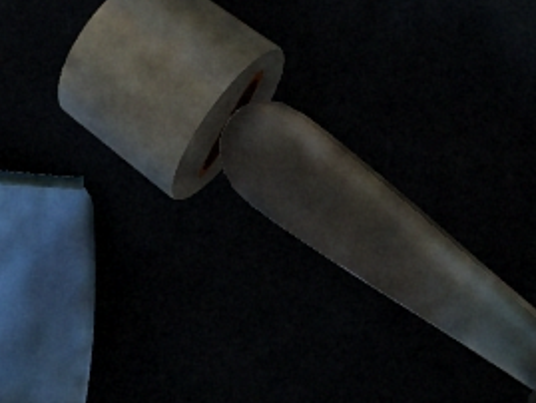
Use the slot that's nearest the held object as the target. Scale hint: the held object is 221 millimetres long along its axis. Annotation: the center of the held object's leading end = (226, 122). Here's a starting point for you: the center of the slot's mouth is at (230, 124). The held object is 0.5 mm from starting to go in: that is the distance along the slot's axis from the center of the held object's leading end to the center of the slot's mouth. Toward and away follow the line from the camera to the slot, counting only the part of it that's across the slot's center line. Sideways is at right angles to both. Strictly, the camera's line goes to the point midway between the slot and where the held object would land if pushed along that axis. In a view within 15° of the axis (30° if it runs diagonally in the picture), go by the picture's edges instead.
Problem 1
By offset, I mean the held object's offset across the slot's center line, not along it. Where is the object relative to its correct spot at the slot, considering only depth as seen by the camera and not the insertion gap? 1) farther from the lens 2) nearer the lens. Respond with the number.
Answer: 2
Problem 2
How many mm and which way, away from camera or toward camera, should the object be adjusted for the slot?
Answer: 5.2 mm away from the camera.
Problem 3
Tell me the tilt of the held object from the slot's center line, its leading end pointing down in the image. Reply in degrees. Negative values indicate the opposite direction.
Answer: -0.3
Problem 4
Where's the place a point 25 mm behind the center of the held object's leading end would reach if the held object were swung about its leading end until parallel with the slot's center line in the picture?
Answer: (333, 201)
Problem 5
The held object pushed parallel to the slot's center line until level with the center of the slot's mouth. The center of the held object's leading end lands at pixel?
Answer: (224, 121)
